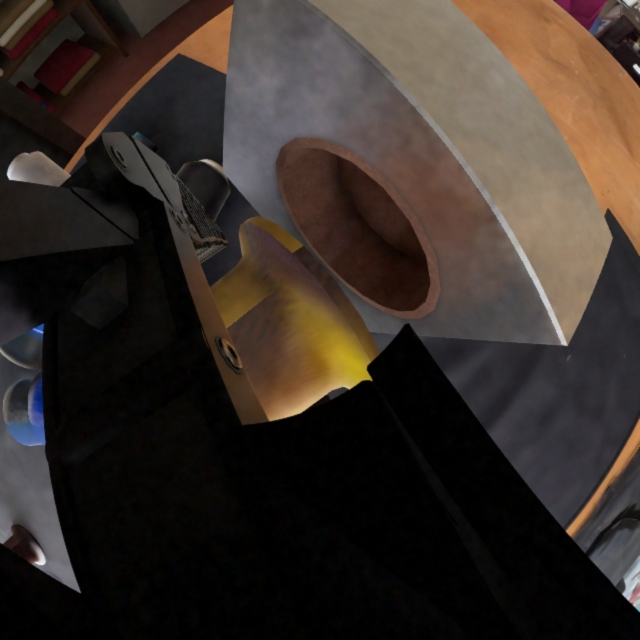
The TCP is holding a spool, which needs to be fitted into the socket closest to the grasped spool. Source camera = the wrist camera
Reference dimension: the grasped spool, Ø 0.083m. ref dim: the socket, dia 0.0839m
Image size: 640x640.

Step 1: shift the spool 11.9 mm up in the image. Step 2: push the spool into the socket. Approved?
Not yet. Swing the spool's tail end 4.4° down in the image, pivoting on its leading end. Then make that move, and guide it straight in.
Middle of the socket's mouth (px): (347, 236)
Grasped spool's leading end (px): (309, 308)
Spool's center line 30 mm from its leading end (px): (249, 356)
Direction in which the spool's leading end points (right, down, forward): [0.76, -0.60, 0.24]
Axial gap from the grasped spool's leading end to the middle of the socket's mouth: 33.2 mm
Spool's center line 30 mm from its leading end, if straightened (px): (252, 360)
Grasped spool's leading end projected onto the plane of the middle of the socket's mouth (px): (366, 257)
